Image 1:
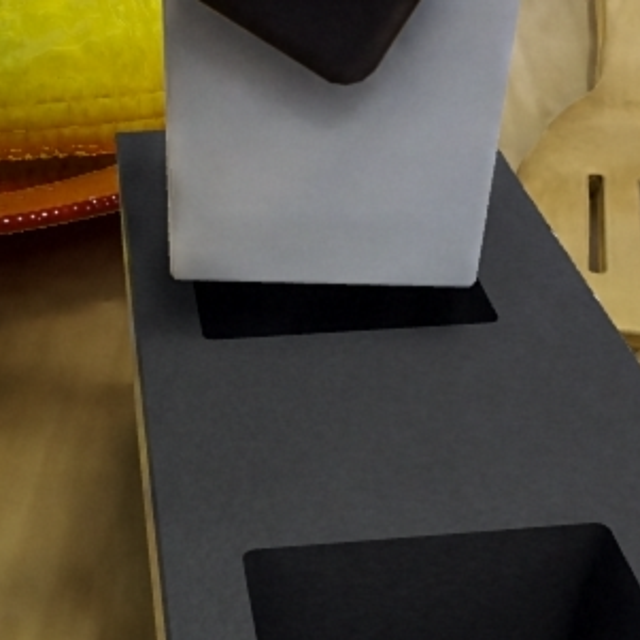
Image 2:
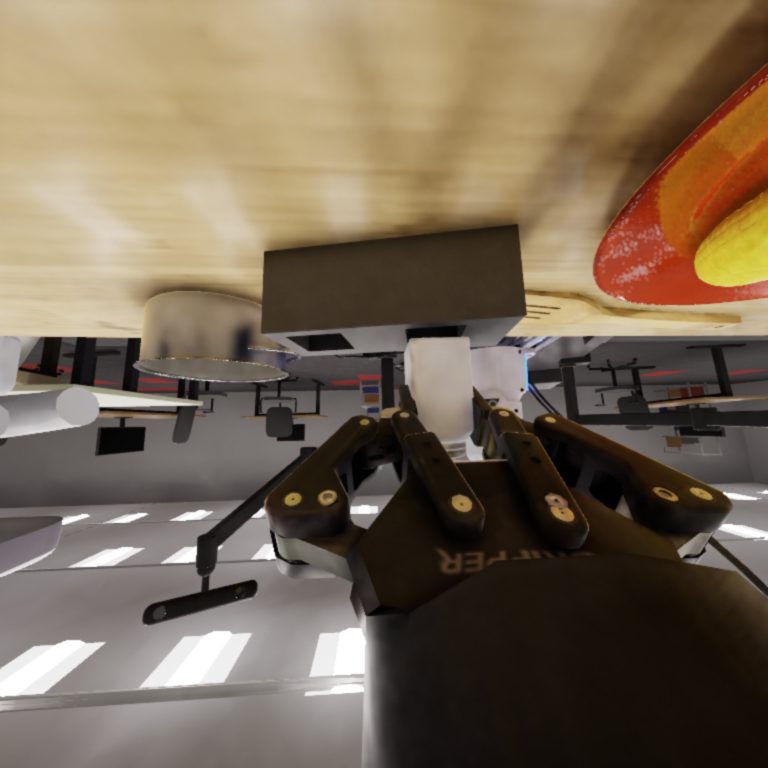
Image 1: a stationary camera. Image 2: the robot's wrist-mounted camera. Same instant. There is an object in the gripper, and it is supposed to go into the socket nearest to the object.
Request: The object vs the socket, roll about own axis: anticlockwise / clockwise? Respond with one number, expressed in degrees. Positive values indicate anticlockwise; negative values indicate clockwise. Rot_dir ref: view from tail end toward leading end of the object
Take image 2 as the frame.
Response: -8
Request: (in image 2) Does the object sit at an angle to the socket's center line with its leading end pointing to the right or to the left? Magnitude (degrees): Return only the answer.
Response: 0 degrees
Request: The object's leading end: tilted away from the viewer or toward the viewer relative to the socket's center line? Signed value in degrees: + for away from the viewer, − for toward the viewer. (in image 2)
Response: -1
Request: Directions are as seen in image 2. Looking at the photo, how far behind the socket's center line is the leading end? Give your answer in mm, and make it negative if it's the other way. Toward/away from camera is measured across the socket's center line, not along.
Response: -1.7
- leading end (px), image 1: [319, 220]
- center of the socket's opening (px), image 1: [329, 262]
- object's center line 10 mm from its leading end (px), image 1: [324, 140]
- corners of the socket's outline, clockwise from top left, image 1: [180, 209], [434, 196], [501, 322], [203, 340]
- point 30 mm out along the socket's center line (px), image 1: [342, 14]
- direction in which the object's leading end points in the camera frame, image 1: [-0.02, 0.72, 0.69]
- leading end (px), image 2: [433, 345]
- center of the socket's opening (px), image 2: [433, 336]
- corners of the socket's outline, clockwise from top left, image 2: [405, 328], [467, 324], [457, 342], [407, 345]
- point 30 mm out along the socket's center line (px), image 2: [436, 383]
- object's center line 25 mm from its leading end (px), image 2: [435, 385]
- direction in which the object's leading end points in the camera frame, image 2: [-0.03, -0.99, 0.12]
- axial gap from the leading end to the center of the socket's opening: 6.1 mm
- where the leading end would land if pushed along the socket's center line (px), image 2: [432, 335]
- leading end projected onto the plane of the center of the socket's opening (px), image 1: [317, 265]
